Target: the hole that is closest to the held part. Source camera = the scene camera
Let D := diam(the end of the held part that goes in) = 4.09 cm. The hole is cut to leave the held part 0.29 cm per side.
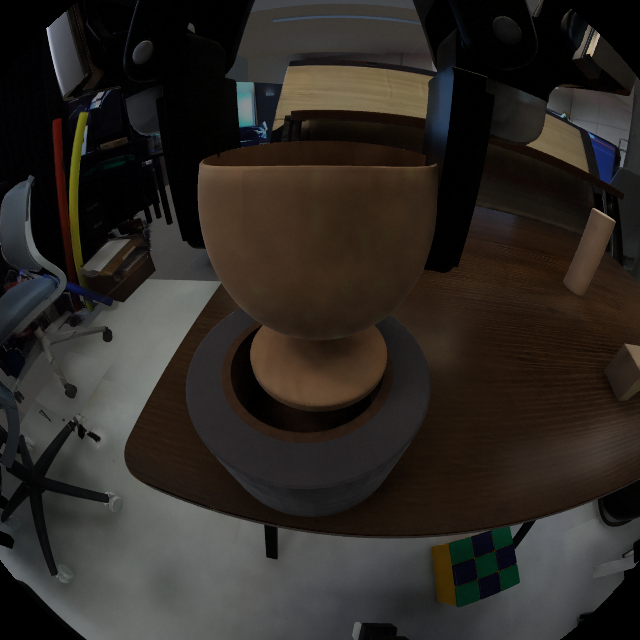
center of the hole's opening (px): (306, 362)
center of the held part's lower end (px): (318, 354)
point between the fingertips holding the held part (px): (319, 243)
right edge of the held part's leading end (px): (383, 352)
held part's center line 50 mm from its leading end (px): (319, 185)
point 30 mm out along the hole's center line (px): (302, 277)
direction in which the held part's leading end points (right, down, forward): [0.00, 0.75, 0.66]
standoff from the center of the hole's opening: 0.9 mm
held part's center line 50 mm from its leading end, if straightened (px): (317, 185)
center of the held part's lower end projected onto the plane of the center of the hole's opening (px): (318, 356)

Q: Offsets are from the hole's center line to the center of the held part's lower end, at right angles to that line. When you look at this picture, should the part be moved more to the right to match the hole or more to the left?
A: left

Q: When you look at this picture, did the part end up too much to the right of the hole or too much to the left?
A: right

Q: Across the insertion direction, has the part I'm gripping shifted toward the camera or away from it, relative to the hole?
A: It has shifted away from the camera.

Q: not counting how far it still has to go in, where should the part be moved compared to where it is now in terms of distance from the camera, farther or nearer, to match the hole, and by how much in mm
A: nearer, 2.2 mm
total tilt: 0.4°
